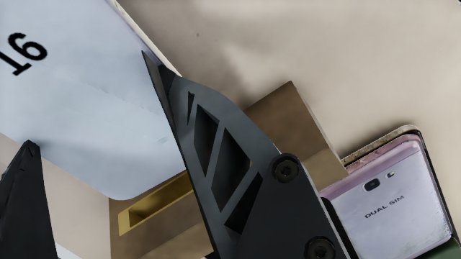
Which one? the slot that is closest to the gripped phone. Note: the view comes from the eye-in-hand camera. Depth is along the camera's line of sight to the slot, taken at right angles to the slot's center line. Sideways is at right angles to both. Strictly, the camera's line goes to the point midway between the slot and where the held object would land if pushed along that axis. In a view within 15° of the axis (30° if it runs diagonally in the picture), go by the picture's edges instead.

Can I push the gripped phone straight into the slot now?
No. Swing the gripped phone's rear end 7 deg further from the camera, pivoting on its leading end. Shift the gripped phone 5 mm toward the bottom of the picture and 5 mm further from the camera. Then guide it straight in.

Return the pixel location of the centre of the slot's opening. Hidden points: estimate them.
(179, 187)

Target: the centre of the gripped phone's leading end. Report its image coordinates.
(174, 168)

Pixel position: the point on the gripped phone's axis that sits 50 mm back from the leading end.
(99, 107)

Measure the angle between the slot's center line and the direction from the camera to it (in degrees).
48 deg

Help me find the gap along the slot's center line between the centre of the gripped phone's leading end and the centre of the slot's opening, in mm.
14 mm

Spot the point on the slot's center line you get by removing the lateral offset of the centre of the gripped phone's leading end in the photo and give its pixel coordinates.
(161, 173)

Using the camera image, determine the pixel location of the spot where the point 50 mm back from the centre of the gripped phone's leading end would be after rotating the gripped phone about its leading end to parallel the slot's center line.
(91, 103)

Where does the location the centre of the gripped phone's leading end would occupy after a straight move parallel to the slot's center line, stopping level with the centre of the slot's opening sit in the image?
(192, 182)
